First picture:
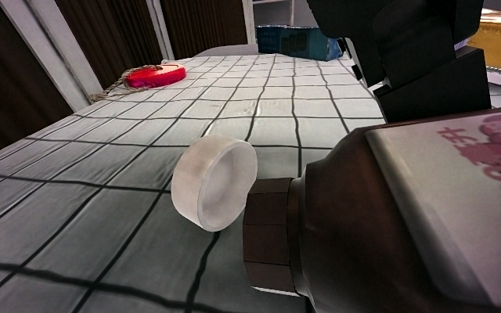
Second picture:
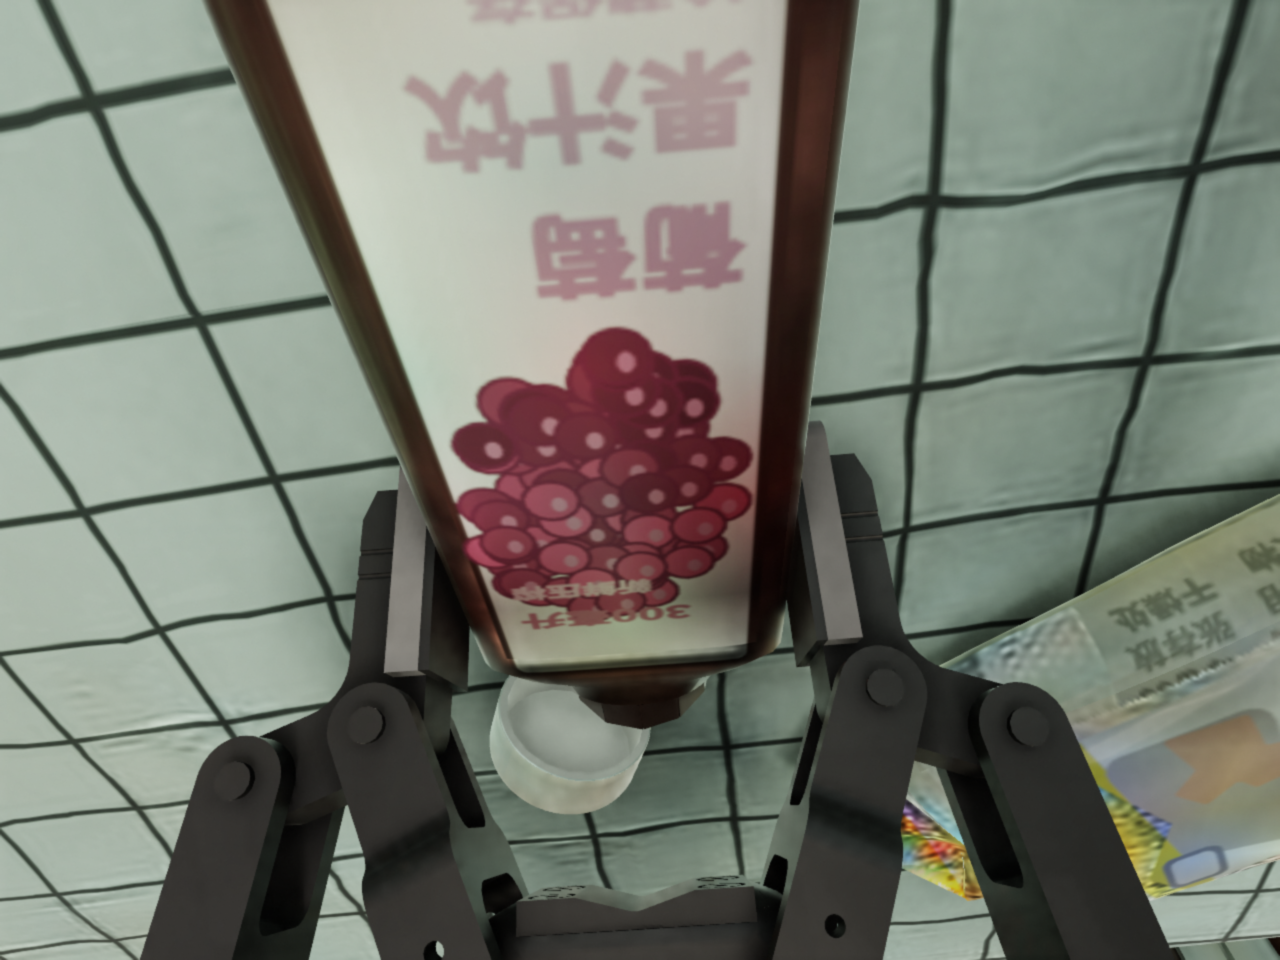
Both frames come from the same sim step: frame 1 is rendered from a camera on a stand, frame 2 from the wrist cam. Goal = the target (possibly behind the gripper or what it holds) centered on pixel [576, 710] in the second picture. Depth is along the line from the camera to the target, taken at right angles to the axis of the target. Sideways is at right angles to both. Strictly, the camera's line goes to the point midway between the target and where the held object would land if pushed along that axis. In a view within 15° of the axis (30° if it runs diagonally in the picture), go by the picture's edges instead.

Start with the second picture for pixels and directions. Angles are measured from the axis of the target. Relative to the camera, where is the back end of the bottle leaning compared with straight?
Toward the camera
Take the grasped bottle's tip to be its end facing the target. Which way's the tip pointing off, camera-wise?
Away from the camera.
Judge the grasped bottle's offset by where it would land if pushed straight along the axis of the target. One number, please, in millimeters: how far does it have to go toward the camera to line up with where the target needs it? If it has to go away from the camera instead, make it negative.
+3.0 mm
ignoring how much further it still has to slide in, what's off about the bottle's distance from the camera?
it's too far
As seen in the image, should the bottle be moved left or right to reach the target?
Left
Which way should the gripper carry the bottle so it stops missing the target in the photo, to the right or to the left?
It should carry it to the left.
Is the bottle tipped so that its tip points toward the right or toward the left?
Its tip points toward the right.
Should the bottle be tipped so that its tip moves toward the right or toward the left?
Its tip should move toward the left.
